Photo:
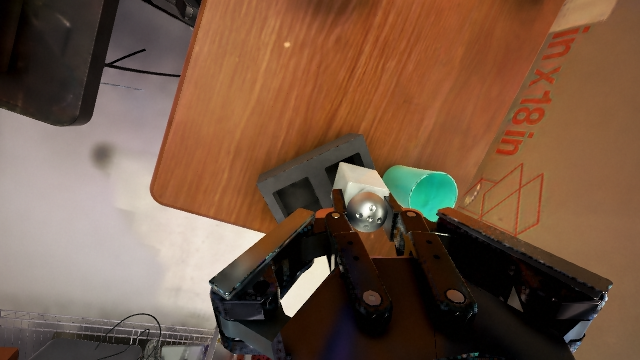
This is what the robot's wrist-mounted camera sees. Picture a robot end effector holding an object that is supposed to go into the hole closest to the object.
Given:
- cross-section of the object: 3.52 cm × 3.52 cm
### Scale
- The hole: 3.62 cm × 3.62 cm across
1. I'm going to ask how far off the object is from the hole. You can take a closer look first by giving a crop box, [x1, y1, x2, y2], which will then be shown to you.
[280, 80, 440, 240]
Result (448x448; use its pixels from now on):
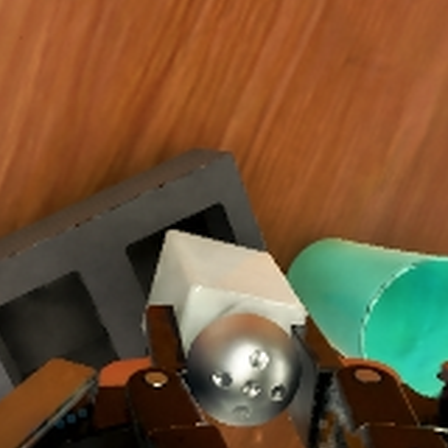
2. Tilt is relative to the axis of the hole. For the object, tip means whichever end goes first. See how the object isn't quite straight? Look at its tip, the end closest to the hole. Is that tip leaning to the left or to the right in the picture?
Right
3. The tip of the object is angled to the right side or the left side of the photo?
It is angled to the right side.
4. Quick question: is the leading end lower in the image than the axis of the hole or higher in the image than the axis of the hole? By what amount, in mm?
lower, 5.3 mm
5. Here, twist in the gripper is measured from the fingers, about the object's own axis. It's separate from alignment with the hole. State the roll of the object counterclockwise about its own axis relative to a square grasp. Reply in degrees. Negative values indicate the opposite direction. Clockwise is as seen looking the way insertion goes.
-15
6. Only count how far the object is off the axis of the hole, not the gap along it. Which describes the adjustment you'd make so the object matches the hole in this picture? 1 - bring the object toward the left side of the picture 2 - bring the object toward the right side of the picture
1
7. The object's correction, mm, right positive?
-2.5 mm
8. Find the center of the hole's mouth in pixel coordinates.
(192, 271)
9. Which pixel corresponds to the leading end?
(205, 291)
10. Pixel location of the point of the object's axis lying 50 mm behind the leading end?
(229, 342)
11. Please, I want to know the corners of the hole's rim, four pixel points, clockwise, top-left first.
(123, 247), (221, 200), (257, 295), (164, 340)
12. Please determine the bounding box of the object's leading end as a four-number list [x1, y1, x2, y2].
[140, 227, 272, 352]
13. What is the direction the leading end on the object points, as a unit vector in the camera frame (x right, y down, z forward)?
[0.02, -0.24, 0.97]
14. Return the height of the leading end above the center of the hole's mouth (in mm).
6.4 mm
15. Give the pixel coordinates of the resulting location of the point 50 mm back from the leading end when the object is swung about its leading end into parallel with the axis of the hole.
(269, 341)
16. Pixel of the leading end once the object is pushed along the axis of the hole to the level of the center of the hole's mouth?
(198, 286)
